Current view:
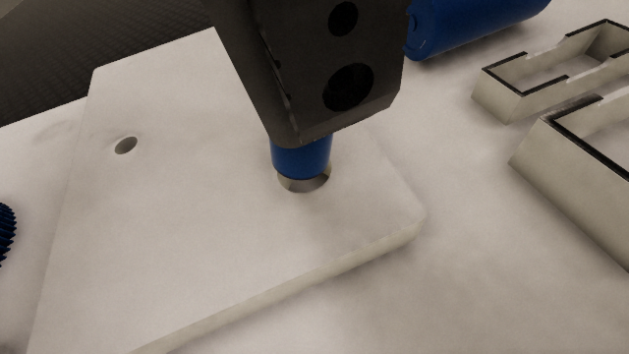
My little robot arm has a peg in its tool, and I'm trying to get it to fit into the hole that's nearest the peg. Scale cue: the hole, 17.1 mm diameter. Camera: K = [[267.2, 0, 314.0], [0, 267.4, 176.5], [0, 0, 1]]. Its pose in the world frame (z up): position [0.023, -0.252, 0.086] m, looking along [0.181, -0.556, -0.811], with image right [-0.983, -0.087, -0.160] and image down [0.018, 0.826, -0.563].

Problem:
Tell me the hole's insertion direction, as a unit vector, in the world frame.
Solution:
[0.00, 0.00, -1.00]
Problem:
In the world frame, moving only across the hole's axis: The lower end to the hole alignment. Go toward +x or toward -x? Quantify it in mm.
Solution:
1.7 mm +x
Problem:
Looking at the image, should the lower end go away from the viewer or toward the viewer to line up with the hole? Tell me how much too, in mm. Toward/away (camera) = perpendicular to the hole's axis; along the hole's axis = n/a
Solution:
4.7 mm away
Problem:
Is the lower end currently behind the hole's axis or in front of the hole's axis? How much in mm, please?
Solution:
4.7 mm in front
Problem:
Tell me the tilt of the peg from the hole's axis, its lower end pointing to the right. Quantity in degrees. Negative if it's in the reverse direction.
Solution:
-13
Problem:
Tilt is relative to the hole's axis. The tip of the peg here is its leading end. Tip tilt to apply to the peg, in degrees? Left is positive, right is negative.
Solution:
-13°
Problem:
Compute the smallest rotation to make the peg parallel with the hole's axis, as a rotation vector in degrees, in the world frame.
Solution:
[-3, 13, 0]
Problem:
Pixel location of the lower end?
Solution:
[300, 157]
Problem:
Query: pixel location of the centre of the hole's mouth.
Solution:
[304, 169]
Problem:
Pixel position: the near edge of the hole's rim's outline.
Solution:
[311, 191]
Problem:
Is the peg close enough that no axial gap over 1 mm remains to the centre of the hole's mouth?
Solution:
no
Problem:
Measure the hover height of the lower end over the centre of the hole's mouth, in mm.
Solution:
11.1
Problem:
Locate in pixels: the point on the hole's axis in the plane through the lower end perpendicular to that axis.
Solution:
[296, 145]
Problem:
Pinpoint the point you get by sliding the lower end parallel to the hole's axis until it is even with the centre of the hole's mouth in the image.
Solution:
[307, 180]
